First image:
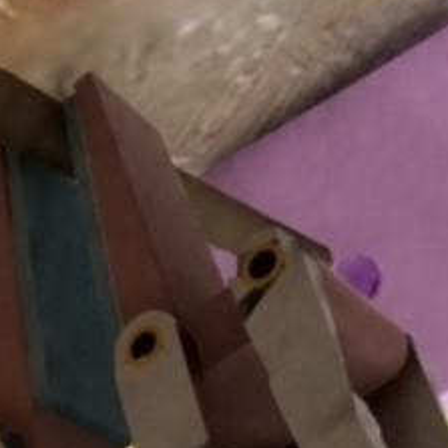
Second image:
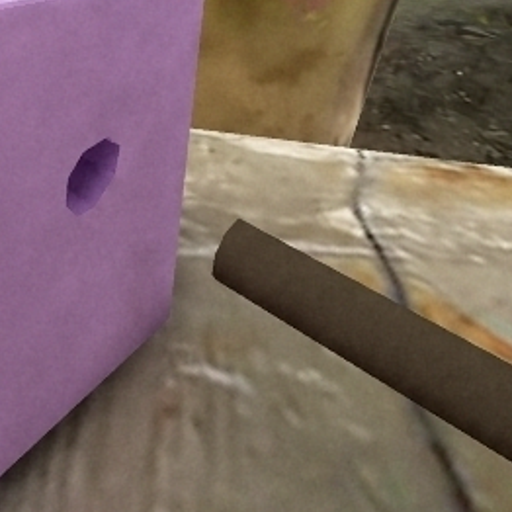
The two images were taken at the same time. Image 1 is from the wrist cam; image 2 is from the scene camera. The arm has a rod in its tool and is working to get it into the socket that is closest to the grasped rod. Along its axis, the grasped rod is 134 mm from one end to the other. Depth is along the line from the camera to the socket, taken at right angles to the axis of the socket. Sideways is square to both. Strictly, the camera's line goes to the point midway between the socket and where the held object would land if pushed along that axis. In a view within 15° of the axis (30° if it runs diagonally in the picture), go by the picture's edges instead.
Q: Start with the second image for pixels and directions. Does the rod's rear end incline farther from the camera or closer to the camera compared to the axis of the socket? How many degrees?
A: 3° farther
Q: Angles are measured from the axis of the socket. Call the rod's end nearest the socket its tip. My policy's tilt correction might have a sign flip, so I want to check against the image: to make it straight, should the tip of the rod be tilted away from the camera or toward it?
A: The tip should be tilted away from the camera.
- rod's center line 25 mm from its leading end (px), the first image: [272, 245]
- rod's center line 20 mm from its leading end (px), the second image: [340, 312]
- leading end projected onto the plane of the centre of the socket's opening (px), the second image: [94, 174]
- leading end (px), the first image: [313, 264]
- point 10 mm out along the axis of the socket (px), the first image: [341, 276]
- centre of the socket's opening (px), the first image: [353, 282]
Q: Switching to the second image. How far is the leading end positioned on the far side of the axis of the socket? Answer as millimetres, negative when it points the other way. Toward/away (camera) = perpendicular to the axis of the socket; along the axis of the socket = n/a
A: 0.0
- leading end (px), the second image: [228, 247]
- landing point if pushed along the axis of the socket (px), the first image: [352, 283]
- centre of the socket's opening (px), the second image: [94, 175]
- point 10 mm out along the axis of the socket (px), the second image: [130, 195]
